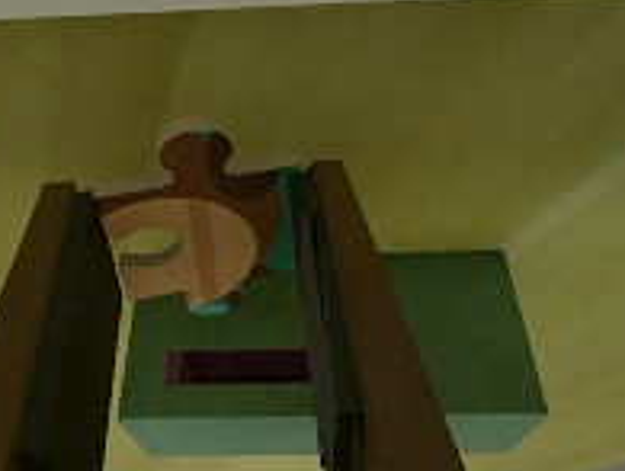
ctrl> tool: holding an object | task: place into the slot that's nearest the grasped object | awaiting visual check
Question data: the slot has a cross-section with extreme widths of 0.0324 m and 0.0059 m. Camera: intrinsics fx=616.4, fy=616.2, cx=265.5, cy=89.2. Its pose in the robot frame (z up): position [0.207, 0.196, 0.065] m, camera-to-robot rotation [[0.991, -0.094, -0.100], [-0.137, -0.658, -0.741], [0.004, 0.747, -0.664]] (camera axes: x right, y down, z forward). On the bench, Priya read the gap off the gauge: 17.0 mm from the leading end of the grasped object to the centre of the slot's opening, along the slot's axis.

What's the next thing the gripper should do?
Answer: Tilt the object's tail end 4° left and 4° to the near side, pivoting on its leading end. Turn it 12° clockwise, as seen from its tail end. Move the object 6 mm right and 7 mm to the near side. Then push it straight in.
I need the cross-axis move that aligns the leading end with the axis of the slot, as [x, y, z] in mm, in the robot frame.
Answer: [7.2, -0.6, 5.2]
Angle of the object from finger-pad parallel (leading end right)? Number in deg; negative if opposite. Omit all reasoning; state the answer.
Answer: 0
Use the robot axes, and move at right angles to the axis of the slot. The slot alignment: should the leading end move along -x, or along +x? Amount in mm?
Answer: 7 mm +x
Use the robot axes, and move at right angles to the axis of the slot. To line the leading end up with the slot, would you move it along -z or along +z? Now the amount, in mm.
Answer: 5 mm +z
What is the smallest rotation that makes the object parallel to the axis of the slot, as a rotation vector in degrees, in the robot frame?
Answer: [5, 0, 3]
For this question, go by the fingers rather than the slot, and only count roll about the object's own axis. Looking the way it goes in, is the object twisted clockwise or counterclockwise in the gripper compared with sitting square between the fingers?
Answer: It's twisted counterclockwise in the gripper.
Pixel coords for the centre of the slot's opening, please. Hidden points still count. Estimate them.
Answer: x=261, y=366
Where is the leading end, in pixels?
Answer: x=216, y=307
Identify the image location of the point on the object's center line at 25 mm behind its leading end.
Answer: x=206, y=231
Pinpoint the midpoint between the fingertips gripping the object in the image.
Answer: x=202, y=237
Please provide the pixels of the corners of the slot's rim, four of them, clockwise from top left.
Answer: x=182, y=352, x=341, y=349, x=343, y=380, x=179, y=382
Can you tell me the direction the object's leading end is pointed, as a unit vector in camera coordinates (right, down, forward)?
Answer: [0.01, 0.72, 0.69]
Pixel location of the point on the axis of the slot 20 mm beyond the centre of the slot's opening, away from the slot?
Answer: x=254, y=328
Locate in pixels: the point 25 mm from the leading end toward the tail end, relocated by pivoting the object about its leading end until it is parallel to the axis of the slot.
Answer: x=198, y=243
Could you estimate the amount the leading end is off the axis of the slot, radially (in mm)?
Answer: 9
